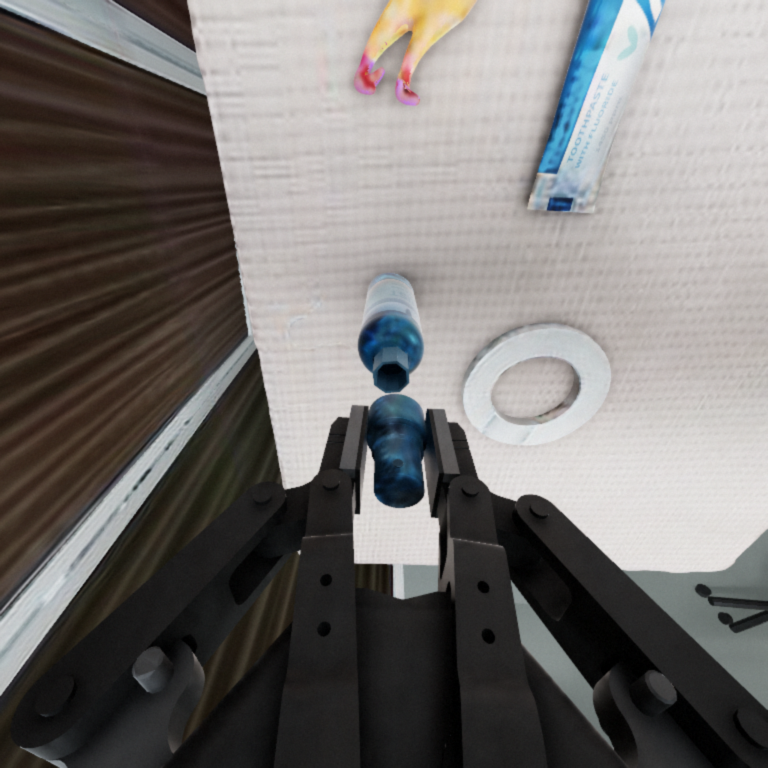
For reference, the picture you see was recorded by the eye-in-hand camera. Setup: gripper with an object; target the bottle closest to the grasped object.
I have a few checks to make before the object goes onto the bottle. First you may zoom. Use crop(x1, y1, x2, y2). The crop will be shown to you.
crop(310, 340, 500, 530)
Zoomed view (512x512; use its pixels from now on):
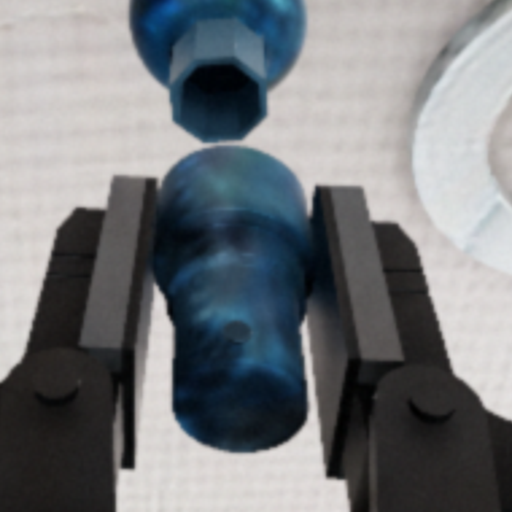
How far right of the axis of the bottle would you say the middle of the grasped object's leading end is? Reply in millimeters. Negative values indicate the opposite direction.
2
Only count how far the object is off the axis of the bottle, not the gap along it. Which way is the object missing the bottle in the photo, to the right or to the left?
It's missing it to the right.
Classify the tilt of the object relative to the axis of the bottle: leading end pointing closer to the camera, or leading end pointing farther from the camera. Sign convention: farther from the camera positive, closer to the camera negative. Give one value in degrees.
-1.3
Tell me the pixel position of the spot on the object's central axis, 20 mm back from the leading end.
(232, 288)
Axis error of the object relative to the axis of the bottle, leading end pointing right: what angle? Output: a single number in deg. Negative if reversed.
0.7
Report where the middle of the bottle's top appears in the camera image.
(218, 102)
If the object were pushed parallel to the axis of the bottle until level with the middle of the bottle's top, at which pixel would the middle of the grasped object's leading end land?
(230, 126)
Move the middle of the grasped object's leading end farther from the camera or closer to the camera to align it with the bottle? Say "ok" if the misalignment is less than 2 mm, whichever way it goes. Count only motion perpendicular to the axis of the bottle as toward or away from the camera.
closer
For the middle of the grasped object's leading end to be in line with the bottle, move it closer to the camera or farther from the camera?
closer
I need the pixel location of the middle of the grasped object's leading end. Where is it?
(232, 203)
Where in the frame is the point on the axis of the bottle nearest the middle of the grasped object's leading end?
(218, 177)
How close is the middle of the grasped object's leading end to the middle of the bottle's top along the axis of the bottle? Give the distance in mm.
24 mm
